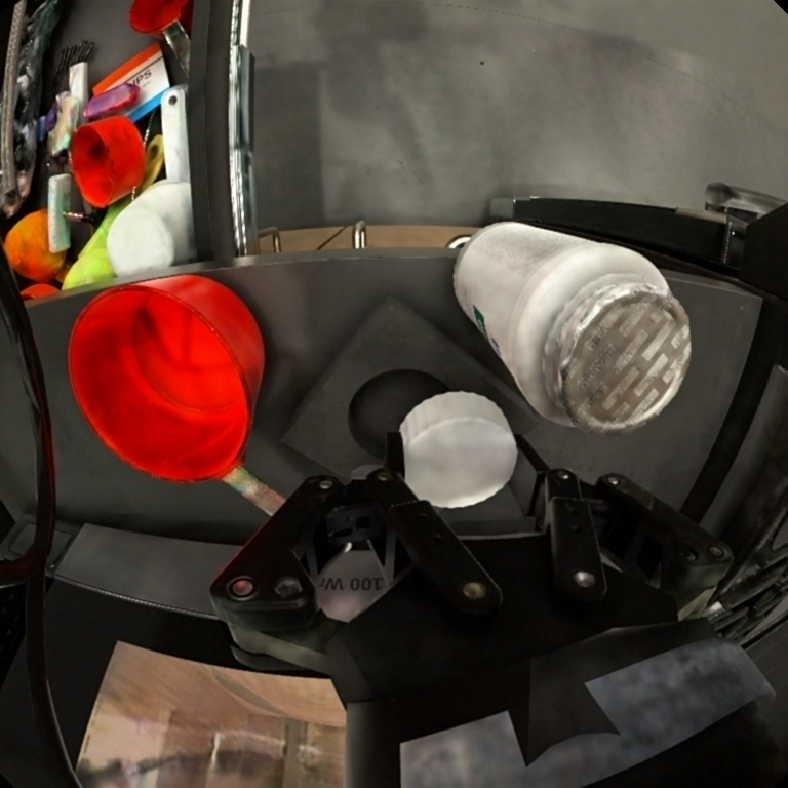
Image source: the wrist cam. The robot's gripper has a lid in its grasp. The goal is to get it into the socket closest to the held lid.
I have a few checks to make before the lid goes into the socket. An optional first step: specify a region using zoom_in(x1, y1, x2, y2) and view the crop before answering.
zoom_in(250, 280, 580, 610)
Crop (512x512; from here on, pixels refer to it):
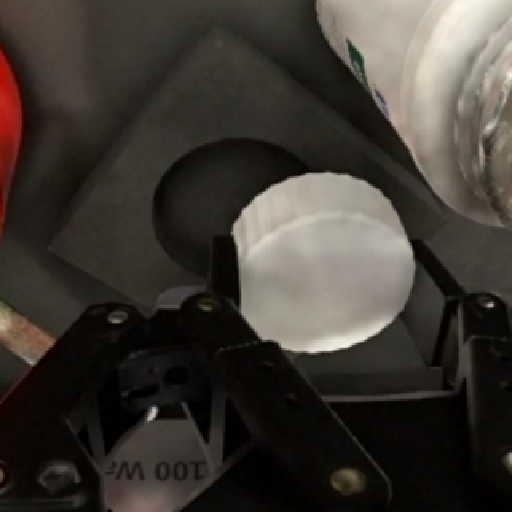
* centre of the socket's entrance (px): (237, 215)
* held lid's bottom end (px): (315, 248)
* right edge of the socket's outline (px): (322, 198)
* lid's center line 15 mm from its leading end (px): (324, 281)
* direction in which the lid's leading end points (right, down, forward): [-0.02, -0.50, 0.86]
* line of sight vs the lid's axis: 39 deg
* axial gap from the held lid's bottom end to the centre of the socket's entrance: 12.8 mm
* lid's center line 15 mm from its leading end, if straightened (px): (324, 280)
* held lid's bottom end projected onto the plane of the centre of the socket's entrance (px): (308, 223)
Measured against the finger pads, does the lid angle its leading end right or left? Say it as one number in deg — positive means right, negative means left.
-1
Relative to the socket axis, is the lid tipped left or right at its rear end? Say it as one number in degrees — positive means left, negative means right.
1
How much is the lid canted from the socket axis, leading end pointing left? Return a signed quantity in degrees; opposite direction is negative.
-1
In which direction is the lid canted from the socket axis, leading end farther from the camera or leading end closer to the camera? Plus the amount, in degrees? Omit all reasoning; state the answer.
closer, 1 deg
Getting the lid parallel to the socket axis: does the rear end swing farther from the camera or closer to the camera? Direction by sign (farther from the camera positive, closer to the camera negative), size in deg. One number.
-1
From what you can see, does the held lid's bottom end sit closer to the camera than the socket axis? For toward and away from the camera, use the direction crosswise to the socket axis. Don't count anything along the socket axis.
no
